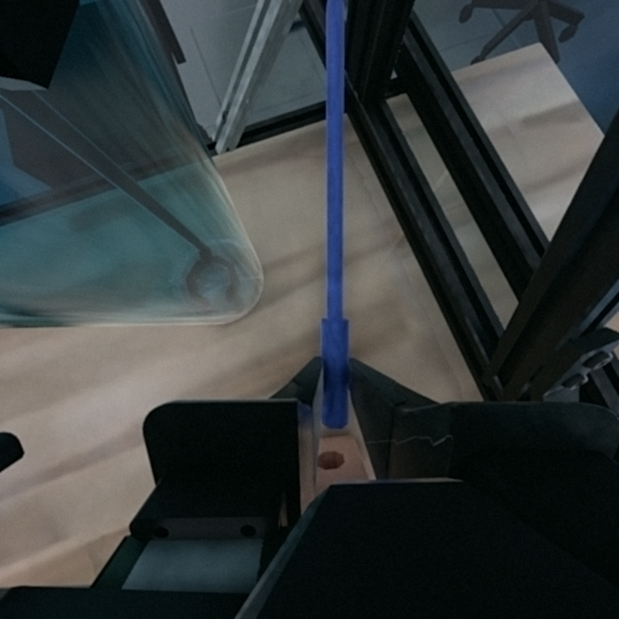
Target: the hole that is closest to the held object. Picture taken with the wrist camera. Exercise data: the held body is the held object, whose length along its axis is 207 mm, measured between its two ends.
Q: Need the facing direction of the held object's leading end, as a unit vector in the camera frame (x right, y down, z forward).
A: [0.01, 1.00, 0.06]
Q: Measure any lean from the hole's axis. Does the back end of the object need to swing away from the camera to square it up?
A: Yes
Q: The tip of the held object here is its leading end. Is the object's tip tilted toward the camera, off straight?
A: No.
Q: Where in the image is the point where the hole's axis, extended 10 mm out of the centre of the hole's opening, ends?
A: (327, 440)
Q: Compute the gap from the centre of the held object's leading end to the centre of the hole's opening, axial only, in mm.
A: 21.2 mm
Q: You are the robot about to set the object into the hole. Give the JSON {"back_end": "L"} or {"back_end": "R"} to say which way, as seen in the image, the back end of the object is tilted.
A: {"back_end": "R"}
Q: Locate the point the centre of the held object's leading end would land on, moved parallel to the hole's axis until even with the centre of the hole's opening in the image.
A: (339, 463)
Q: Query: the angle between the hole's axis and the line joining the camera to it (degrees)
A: 60°
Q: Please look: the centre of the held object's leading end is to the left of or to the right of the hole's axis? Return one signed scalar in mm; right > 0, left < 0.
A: 4.9
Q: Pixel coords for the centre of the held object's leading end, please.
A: (334, 420)
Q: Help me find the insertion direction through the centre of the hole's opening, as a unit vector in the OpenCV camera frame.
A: [0.11, 0.98, -0.14]
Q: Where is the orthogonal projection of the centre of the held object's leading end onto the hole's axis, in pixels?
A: (325, 418)
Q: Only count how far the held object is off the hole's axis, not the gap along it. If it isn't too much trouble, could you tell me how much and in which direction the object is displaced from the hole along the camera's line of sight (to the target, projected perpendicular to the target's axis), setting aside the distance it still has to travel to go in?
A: 4.0 mm toward the camera
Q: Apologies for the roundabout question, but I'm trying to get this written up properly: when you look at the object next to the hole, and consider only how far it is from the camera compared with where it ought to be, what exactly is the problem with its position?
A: It's too close to the camera
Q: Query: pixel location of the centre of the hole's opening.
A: (330, 459)
